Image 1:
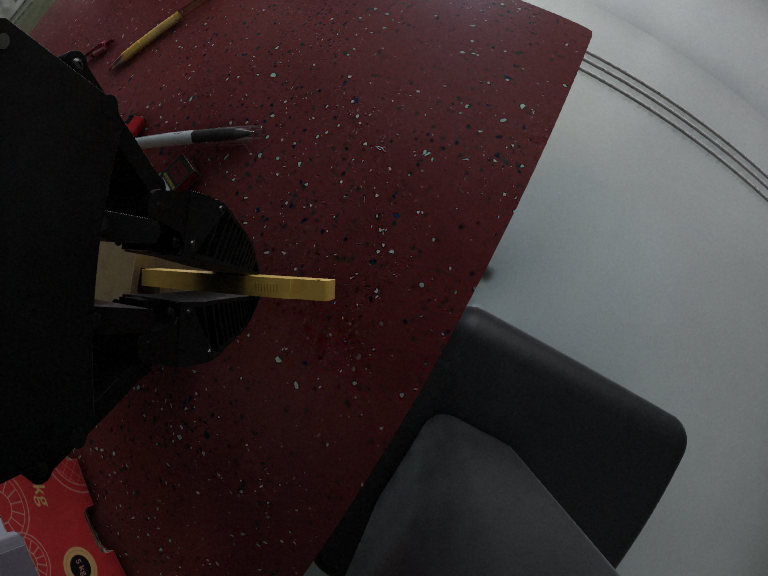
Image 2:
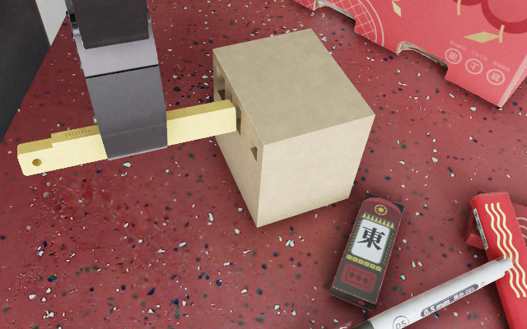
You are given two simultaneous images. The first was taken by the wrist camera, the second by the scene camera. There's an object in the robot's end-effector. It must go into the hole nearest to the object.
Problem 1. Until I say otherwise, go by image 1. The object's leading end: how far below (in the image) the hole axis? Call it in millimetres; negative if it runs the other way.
-3.3

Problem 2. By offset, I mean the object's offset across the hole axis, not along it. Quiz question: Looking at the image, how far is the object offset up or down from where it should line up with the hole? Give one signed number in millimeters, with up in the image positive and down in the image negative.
+3.3 mm

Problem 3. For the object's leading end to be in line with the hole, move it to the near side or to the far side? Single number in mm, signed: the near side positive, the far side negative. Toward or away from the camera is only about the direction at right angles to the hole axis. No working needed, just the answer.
-3.6

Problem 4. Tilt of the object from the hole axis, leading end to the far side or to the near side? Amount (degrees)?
far side, 2 degrees

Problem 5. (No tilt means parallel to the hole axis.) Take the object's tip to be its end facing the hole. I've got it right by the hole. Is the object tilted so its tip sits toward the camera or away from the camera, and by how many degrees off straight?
Tip away from the camera, 2°

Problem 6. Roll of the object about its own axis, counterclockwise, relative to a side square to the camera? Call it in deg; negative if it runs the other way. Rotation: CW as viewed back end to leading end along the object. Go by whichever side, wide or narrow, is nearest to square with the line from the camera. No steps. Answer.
+6

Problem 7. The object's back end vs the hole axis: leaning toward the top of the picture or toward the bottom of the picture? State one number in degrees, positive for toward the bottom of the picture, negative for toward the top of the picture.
+1

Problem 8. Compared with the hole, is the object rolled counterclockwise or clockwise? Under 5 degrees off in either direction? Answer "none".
counterclockwise

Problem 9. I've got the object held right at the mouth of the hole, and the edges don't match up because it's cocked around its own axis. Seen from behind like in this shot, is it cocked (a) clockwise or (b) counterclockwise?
b

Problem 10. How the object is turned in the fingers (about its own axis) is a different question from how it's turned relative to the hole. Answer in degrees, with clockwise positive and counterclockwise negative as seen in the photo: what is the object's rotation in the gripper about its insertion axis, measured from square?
-6°
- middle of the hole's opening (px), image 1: x=149, y=282
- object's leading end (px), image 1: x=149, y=276
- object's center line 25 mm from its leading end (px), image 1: x=184, y=279
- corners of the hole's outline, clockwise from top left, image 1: x=140, y=267, x=162, y=274, x=158, y=297, x=137, y=292
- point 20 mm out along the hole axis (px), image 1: x=177, y=284
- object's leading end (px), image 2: x=233, y=115
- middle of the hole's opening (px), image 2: x=236, y=115
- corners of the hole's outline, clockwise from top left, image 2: x=232, y=94, x=241, y=111, x=240, y=136, x=231, y=119
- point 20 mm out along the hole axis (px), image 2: x=199, y=124
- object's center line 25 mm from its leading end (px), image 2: x=185, y=124
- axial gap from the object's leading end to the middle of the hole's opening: 2.8 mm
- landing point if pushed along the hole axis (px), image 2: x=238, y=113
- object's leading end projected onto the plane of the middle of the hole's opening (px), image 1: x=146, y=276

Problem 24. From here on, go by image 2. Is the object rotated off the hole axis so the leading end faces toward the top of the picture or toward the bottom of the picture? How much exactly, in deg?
down, 2 degrees
